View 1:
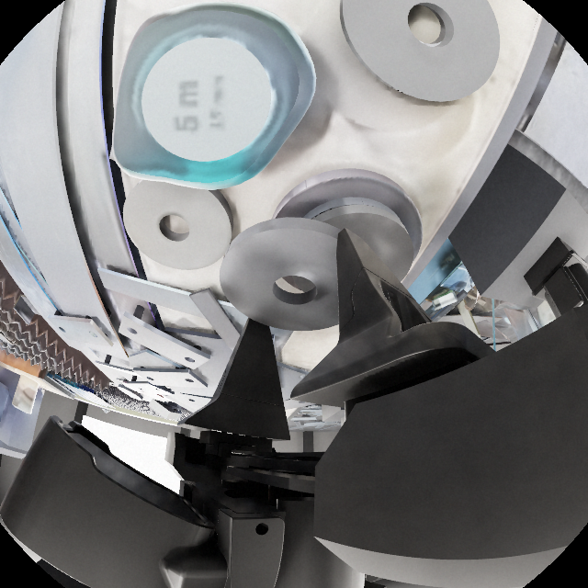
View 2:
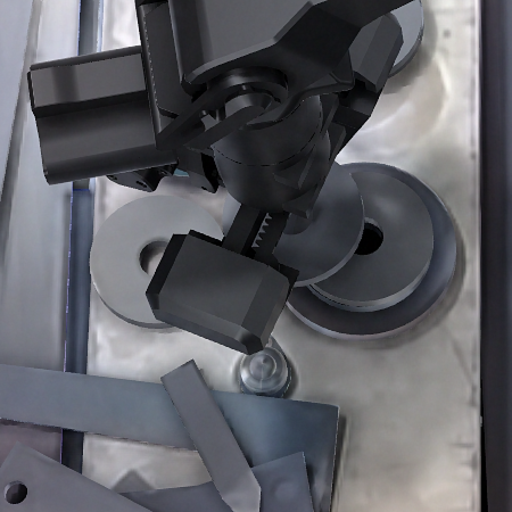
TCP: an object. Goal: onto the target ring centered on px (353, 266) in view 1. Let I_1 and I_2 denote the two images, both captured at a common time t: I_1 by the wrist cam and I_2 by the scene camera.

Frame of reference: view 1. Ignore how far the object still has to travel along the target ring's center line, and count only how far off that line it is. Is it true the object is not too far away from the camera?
Yes
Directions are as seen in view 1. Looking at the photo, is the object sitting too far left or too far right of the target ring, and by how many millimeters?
Too far left, 31.9 mm
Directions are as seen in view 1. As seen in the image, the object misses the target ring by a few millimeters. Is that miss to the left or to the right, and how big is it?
To the left, 31.9 mm
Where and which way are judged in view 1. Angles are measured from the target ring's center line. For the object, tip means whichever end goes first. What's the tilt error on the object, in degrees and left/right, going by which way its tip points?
5° right
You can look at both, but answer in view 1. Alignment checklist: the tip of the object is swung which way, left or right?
right
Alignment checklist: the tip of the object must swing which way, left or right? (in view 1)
left
